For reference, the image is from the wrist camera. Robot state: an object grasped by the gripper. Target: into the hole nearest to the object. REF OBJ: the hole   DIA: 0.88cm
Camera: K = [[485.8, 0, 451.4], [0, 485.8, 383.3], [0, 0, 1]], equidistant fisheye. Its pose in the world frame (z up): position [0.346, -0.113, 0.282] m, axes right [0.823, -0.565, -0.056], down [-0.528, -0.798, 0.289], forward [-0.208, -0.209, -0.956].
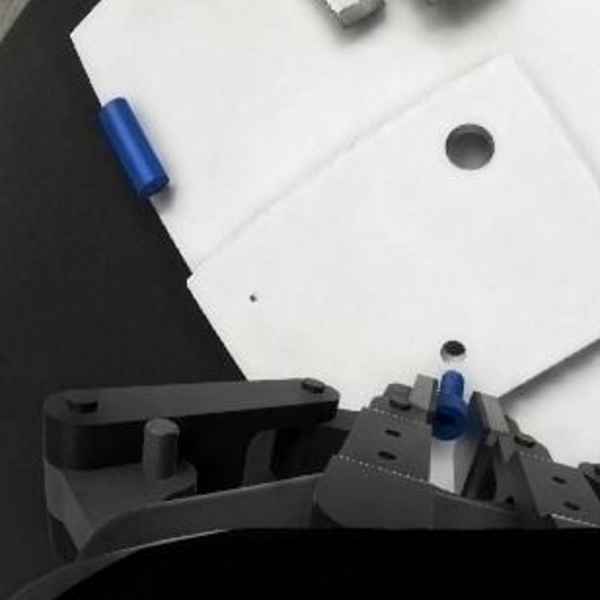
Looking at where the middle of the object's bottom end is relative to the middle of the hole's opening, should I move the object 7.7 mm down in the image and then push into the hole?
Not yet. That move goes the wrong way. Swing the object's rear end 10 degrees up in the image, pivoting on its leading end. Move the object 7.7 mm up in the image. Then slide it straight in.

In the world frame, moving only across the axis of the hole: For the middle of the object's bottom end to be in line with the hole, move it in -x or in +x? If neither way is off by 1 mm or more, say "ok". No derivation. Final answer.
+x

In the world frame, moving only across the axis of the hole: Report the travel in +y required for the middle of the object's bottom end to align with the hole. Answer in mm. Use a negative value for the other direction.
6.6

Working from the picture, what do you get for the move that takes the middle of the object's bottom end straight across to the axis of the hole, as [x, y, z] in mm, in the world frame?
[4.0, 6.6, 0.0]

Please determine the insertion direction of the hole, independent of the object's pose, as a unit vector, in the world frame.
[0.00, 0.00, -1.00]

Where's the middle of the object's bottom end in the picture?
[453, 380]

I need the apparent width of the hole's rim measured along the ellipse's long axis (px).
25 px

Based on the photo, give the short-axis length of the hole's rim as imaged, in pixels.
24 px

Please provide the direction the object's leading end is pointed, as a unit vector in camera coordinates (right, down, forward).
[0.08, -0.46, 0.89]

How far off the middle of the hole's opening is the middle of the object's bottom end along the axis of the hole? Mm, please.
Can't tell exactly when looking along the axis: roughly 0 to 13 mm. A side view would help.

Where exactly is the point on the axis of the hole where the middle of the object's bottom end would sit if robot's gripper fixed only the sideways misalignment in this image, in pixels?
[451, 359]

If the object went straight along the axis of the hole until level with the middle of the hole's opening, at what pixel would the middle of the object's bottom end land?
[454, 373]
